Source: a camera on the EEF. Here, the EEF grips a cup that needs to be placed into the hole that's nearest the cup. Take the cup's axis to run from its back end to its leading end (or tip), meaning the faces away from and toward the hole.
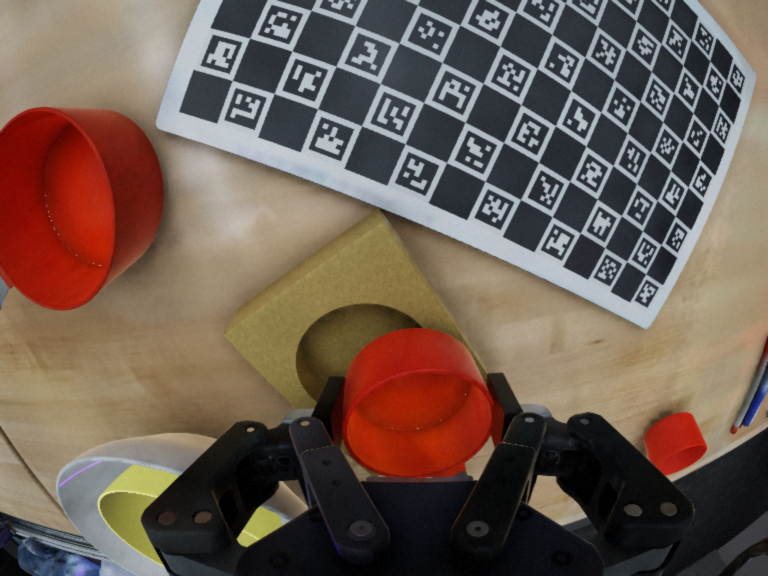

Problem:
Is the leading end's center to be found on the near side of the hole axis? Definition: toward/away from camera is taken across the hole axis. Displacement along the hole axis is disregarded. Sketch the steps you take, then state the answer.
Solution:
Leading end at (410, 382), hole at (365, 366)
Gap along the axis ≈ 2.0 mm
Pushed straight in, it lands at (410, 379)
Its miss has a component of 19.4 px to the far side
Scale that way ≈ 1.72 px/mm
Offset = 19.4 / 1.72 = 11.3 mm
Answer: no
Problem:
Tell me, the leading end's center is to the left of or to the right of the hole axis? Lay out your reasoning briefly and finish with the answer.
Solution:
Leading end at (410, 382), hole at (365, 366)
Gap along the axis ≈ 2.0 mm
Pushed straight in, it lands at (410, 379)
Its miss has a component of 42.8 px right
Scale that way ≈ 2.16 px/mm
Offset = 42.8 / 2.16 = 19.8 mm
Answer: right
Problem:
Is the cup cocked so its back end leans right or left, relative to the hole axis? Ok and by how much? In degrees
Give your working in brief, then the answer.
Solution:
Leading end at (410, 382)
30 mm back along its center line: (419, 426)
If it were straight, that would be at (420, 426)
The difference has a component of 0.4 px left
At about 2.47 px/mm, that's 0.4 / 2.47 = 0.2 mm
Its back end leans asin(0.2 / 30) = 0° that way
Answer: 0°
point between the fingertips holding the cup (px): (416, 390)
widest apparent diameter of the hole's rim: 138 px
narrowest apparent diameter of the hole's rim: 113 px
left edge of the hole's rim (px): (297, 374)
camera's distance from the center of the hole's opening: 17.6 cm
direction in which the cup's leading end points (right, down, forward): [-0.07, -0.40, 0.91]
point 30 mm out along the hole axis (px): (367, 409)
